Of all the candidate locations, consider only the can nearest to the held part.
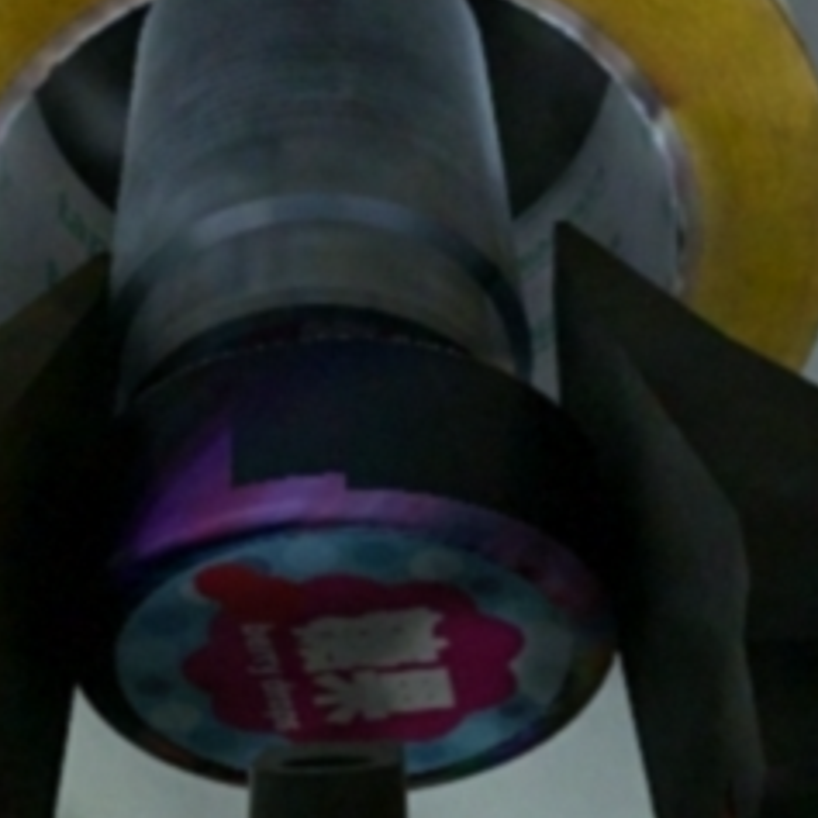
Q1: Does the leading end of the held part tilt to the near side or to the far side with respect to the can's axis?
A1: near side
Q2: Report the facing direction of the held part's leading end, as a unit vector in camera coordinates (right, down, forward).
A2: [-0.02, -0.69, 0.73]
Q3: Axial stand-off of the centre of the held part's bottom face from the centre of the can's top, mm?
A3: 5.4 mm
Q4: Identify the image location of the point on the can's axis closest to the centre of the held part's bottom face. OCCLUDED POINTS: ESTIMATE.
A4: [319, 506]
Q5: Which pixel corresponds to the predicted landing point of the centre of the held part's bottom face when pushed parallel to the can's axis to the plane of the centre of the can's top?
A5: [338, 466]
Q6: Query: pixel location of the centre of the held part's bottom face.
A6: [339, 505]
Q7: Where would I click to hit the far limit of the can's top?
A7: [323, 615]
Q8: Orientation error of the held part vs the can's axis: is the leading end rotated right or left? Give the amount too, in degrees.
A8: 0 deg
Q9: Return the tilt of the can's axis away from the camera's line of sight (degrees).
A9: 42 deg
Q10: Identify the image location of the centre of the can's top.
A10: [318, 467]
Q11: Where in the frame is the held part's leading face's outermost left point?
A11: [77, 512]
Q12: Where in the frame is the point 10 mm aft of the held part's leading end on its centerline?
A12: [341, 596]
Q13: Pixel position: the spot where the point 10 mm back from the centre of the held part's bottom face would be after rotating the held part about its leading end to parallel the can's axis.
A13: [342, 583]
